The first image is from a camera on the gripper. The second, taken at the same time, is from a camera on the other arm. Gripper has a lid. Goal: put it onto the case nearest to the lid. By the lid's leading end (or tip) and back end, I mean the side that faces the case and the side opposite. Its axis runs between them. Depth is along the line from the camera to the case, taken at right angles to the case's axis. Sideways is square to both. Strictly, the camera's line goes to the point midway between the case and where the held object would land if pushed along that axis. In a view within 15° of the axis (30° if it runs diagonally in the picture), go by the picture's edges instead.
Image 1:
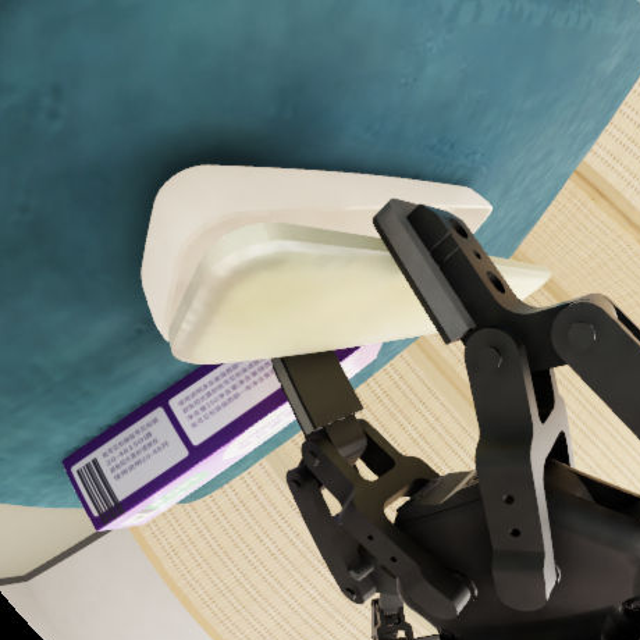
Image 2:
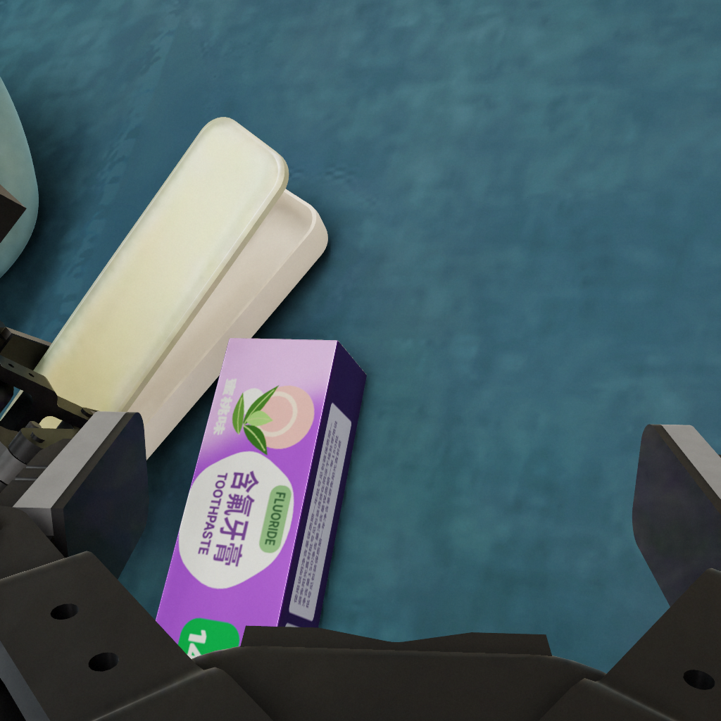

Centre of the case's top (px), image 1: x=392, y=249
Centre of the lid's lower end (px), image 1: x=435, y=294
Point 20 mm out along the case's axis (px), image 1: x=424, y=283
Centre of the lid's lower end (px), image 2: x=135, y=317
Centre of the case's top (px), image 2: x=165, y=341
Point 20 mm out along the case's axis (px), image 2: x=143, y=323
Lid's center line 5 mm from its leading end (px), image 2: x=128, y=314
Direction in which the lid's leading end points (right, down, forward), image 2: [0.36, 0.16, 0.92]
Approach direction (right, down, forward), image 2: [0.33, 0.41, 0.85]
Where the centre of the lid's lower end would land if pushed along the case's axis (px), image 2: x=165, y=341
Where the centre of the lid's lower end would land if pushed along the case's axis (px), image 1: x=392, y=249

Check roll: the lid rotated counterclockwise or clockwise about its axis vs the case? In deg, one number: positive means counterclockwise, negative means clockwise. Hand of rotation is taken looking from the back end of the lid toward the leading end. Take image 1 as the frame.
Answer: -2.9

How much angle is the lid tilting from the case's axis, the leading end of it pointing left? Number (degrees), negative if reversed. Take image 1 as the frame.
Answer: -12.9

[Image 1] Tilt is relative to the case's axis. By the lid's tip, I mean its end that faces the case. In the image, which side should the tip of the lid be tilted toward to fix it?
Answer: Left

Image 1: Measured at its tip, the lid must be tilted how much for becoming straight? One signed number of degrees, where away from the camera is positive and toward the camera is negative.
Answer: -7.5°
